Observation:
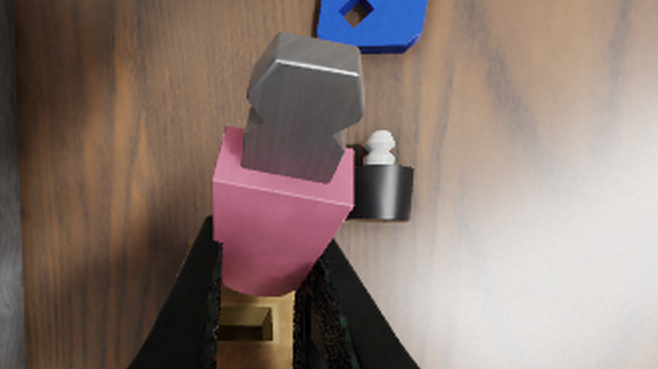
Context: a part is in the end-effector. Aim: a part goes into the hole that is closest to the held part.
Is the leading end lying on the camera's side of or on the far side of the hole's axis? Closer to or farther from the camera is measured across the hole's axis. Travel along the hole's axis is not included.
Far side

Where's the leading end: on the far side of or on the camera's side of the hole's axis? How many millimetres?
4 mm to the far side

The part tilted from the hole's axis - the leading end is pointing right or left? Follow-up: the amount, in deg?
0°

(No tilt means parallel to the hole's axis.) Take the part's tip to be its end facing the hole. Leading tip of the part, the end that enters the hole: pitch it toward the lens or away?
Toward the lens

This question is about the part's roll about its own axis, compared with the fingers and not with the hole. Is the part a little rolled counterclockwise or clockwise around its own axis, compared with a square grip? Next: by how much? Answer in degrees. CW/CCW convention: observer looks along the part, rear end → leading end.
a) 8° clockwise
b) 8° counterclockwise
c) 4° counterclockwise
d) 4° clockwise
a

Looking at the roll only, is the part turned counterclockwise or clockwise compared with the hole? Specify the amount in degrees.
10° clockwise

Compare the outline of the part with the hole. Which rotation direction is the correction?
Counterclockwise
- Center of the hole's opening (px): [242, 323]
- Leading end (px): [255, 276]
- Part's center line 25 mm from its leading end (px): [269, 227]
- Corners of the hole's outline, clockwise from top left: [212, 306], [271, 306], [273, 340], [211, 340]
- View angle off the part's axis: 23°
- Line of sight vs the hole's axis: 17°
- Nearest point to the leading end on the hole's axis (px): [253, 288]
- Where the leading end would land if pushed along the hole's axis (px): [244, 313]
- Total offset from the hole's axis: 4 mm
